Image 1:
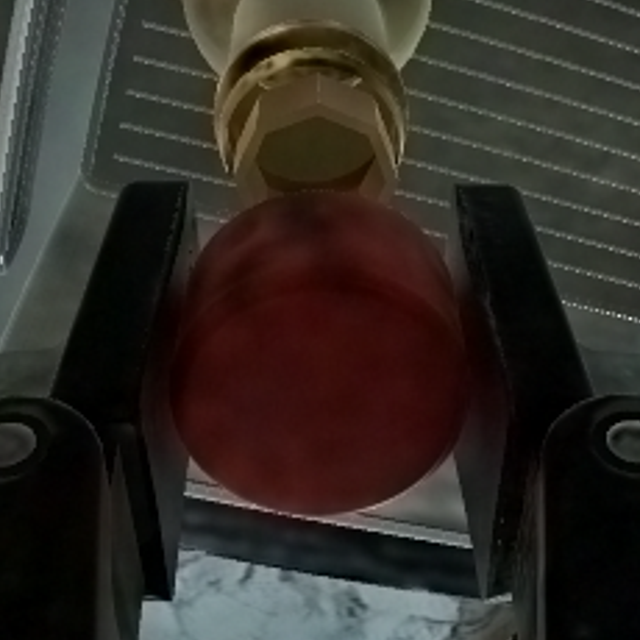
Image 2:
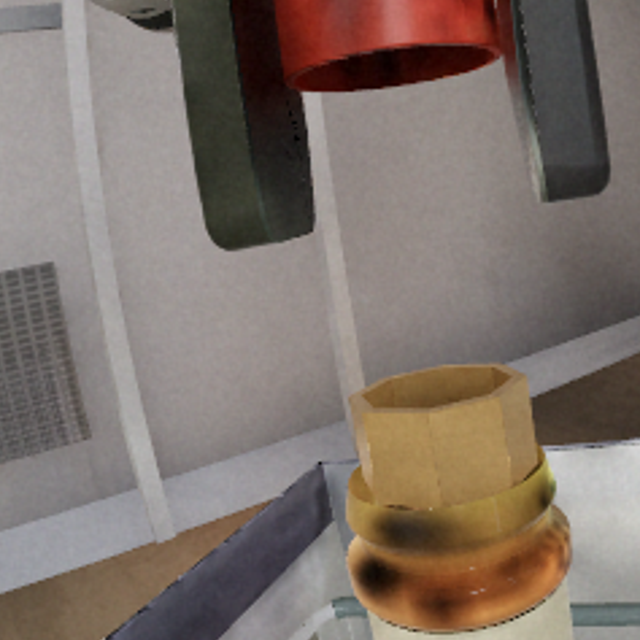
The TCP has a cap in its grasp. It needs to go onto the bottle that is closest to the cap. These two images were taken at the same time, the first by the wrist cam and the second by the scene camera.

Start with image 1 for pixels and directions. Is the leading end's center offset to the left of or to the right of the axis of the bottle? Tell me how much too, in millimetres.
0.2 mm right
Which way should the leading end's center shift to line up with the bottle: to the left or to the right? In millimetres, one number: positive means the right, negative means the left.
-0.2
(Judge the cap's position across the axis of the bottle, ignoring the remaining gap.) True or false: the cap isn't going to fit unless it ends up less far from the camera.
False
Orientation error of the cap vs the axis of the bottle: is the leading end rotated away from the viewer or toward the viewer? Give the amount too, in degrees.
0°
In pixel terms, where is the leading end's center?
x=320, y=314
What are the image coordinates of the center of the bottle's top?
x=314, y=180
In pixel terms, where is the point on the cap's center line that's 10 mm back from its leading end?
x=322, y=380
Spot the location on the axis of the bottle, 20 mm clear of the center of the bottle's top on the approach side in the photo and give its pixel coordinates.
x=316, y=265
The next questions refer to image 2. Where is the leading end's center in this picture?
x=393, y=70
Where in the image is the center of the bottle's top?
x=435, y=386
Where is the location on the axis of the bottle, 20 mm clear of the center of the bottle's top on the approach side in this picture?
x=407, y=202
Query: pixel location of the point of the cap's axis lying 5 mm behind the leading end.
x=388, y=27
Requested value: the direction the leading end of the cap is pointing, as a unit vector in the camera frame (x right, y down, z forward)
[0.13, 0.98, 0.15]
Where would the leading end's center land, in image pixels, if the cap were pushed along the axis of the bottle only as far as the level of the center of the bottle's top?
x=438, y=377
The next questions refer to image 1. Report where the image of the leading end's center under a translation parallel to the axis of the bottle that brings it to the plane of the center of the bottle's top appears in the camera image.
x=315, y=152
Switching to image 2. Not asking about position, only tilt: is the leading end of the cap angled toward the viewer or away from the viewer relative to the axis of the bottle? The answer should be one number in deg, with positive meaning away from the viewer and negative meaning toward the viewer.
0
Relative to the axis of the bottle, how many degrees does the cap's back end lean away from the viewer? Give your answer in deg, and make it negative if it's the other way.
0
